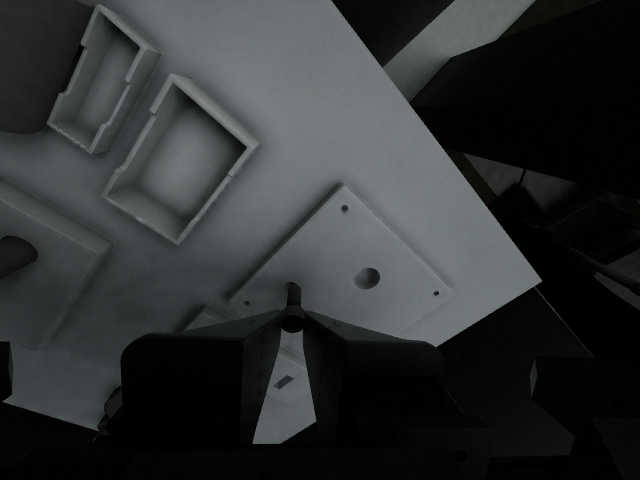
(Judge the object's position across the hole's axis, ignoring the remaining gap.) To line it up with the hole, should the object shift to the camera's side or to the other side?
the other side
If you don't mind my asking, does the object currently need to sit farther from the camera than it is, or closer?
farther
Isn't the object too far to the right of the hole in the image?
Yes
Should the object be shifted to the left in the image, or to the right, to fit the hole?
It should be shifted to the left.
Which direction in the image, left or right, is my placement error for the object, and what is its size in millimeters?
Right, 2.6 mm
